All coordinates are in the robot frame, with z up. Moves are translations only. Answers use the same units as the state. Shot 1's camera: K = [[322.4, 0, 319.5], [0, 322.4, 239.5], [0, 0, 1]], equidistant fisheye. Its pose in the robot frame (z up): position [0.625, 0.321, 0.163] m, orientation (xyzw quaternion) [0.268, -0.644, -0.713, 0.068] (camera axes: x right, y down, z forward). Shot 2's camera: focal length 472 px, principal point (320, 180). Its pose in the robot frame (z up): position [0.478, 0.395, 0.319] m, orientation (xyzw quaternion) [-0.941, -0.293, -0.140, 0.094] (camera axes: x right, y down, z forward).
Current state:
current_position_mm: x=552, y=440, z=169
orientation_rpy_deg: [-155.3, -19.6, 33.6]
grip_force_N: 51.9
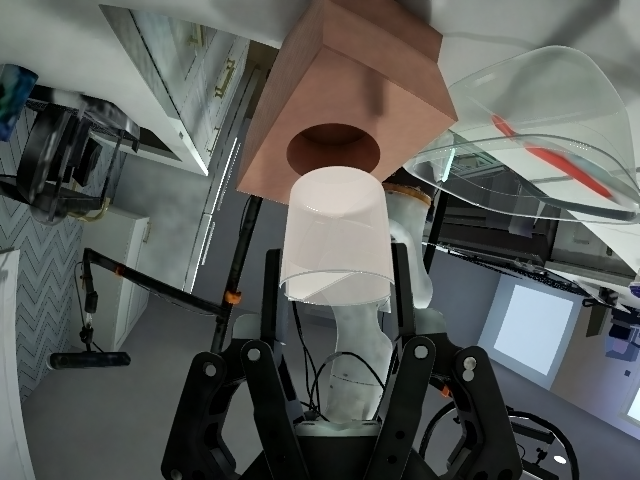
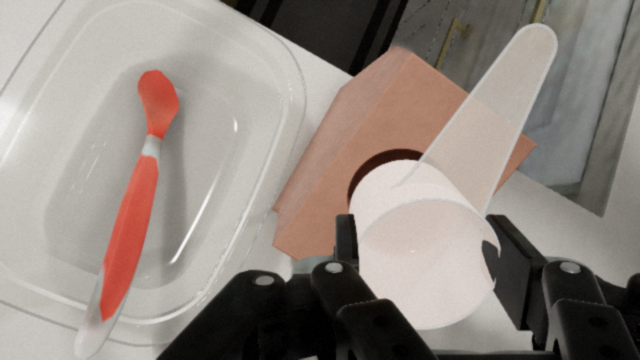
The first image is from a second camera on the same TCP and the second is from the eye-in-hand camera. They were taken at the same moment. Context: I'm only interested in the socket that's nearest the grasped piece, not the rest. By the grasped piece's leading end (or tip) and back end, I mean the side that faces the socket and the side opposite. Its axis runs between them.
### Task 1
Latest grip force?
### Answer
51.9 N
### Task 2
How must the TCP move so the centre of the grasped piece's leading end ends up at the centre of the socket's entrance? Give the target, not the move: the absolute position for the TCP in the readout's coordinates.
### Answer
x=555, y=449, z=152
